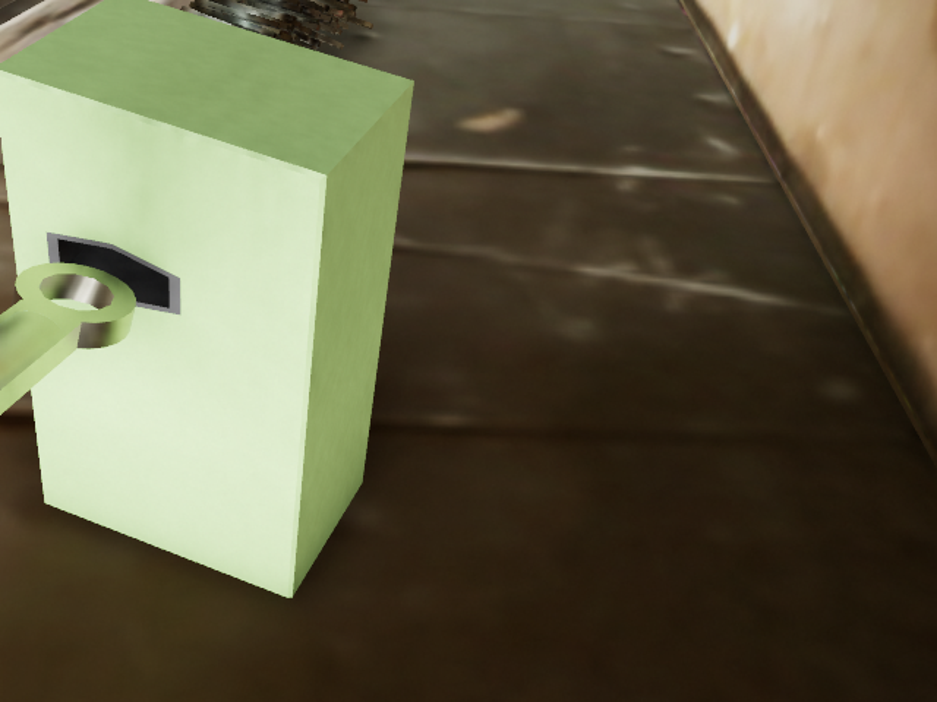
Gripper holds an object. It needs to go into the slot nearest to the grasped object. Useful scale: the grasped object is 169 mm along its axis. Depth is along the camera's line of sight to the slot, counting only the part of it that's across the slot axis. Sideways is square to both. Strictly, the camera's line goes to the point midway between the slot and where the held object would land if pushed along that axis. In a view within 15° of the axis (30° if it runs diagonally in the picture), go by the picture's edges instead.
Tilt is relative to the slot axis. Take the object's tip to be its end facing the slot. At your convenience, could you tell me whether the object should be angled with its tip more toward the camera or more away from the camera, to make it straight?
Toward
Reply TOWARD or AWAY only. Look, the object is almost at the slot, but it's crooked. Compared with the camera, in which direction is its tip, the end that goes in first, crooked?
AWAY
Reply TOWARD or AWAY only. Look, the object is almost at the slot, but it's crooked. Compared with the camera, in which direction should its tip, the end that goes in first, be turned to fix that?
TOWARD
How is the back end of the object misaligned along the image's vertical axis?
Tilted up
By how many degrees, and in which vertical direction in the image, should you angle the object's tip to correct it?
3° up
